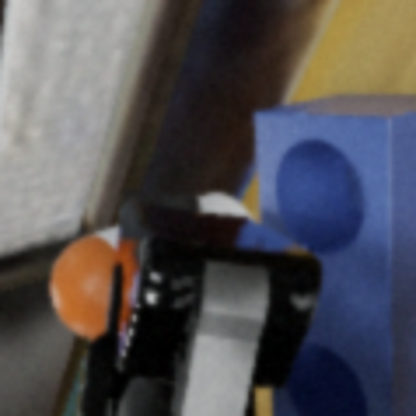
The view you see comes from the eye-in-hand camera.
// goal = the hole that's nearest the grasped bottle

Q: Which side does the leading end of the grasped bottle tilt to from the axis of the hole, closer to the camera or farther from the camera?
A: Farther
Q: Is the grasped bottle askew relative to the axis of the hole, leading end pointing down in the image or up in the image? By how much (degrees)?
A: 0°
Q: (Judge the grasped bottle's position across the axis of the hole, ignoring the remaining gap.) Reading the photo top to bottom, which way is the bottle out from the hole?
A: Toward the bottom
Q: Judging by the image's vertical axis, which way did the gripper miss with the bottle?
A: Down
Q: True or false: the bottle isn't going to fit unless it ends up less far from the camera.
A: True
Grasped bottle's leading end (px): [225, 248]
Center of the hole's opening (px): [317, 197]
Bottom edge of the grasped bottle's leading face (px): [242, 301]
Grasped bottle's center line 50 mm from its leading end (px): [90, 290]
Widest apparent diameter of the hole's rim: 117 px
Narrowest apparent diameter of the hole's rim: 85 px
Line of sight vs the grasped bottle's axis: 50°
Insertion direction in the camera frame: [0.83, -0.25, 0.50]
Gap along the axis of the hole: 38.8 mm
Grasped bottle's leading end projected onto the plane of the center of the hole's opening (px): [314, 219]
